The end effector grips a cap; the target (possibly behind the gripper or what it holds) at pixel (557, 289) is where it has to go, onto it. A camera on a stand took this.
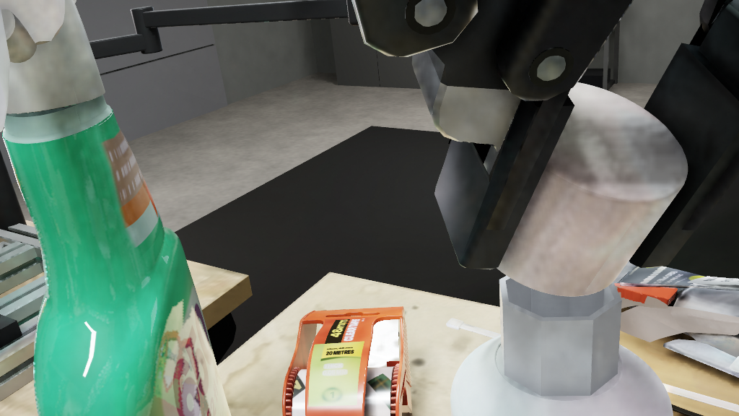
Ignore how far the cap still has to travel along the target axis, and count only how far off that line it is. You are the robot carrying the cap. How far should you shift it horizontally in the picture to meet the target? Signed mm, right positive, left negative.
+3.0 mm
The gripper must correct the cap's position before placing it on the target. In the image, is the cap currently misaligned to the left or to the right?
To the left
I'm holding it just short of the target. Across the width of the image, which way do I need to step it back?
To the right.
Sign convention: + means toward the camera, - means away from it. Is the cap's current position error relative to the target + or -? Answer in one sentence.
The error is +.
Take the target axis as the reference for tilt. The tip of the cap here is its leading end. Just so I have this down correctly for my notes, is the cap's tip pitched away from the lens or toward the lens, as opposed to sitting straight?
Away
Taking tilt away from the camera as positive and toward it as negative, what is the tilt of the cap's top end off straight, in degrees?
-17.6°
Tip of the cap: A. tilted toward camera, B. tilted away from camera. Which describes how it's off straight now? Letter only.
B
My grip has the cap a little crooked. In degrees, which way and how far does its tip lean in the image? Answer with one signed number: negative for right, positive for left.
21.2°
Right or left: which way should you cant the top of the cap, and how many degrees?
Left, 21.2 degrees
